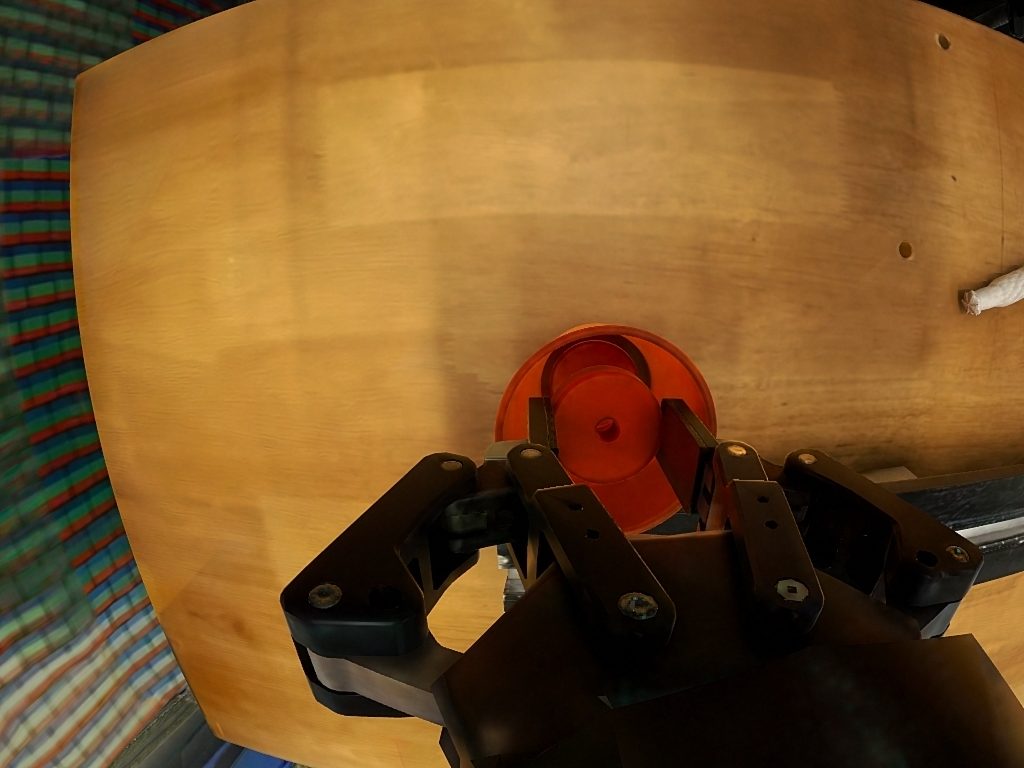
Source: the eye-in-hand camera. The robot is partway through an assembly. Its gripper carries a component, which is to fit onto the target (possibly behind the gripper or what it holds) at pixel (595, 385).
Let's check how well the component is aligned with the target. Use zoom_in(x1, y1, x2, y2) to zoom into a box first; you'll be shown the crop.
zoom_in(490, 310, 700, 520)
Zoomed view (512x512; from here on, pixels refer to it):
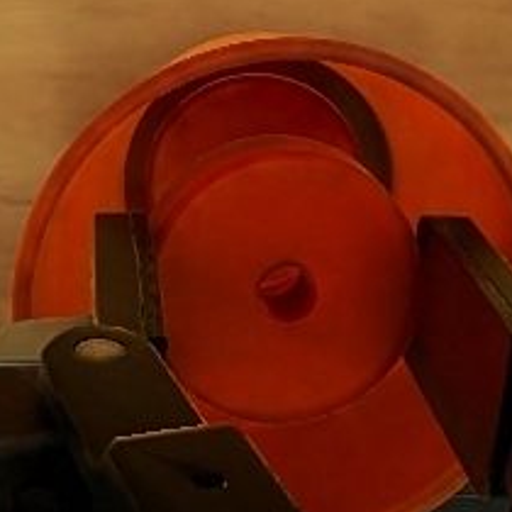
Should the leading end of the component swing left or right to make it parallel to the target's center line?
right
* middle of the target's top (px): (256, 182)
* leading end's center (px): (272, 269)
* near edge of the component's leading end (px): (251, 134)
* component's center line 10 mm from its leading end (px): (286, 289)
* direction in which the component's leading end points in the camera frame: [-0.01, -0.18, 0.98]
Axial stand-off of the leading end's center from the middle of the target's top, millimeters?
Can't tell exactly from nearly end-on: probably 24 to 47 mm. A look from the side would settle it.
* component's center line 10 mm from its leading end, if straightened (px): (276, 294)
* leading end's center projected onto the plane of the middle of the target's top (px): (260, 186)
